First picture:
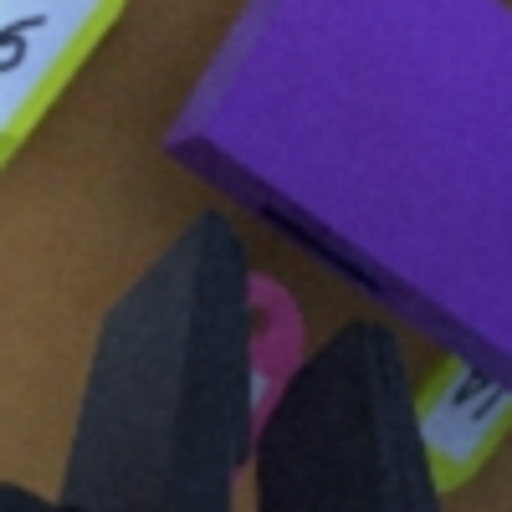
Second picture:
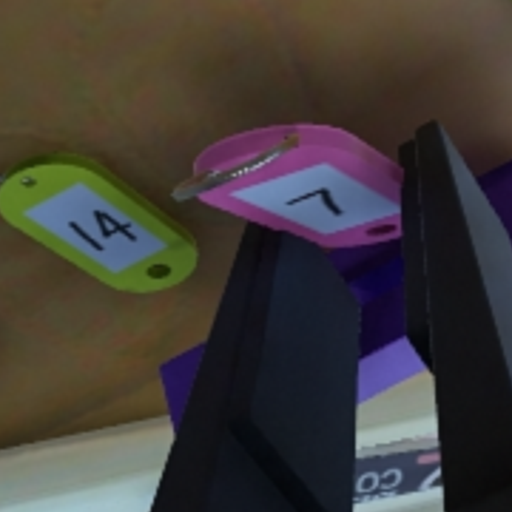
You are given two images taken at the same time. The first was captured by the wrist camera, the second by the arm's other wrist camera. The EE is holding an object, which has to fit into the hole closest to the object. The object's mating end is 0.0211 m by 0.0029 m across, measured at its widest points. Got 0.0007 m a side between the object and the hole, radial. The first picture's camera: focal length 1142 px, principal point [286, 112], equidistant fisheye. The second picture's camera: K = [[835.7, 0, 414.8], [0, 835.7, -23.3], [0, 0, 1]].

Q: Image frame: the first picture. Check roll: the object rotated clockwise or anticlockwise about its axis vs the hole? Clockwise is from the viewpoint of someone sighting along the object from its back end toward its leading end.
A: clockwise
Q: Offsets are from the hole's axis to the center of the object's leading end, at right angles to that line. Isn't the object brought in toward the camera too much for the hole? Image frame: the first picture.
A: No
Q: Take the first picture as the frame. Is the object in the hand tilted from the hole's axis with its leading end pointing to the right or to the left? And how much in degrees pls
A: 1° right
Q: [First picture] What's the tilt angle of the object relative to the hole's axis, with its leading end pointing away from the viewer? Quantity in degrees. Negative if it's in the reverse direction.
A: -4
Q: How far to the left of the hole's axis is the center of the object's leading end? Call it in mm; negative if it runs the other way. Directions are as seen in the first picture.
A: 4.1
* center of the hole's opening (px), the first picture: [323, 250]
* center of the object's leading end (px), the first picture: [273, 281]
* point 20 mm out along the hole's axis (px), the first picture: [255, 375]
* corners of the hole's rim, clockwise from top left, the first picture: [254, 207], [267, 204], [391, 292], [375, 292]
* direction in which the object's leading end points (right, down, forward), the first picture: [0.48, -0.82, 0.31]
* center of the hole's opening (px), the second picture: [405, 266]
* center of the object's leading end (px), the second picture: [395, 229]
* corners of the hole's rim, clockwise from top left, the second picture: [344, 285], [458, 224], [469, 247], [353, 310]
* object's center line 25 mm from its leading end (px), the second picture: [328, 194]
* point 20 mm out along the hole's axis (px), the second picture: [361, 253]
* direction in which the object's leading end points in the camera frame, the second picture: [0.36, 0.44, 0.82]
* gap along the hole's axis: 6.5 mm
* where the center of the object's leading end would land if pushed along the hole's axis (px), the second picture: [408, 234]
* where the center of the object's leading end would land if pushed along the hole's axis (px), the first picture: [294, 242]
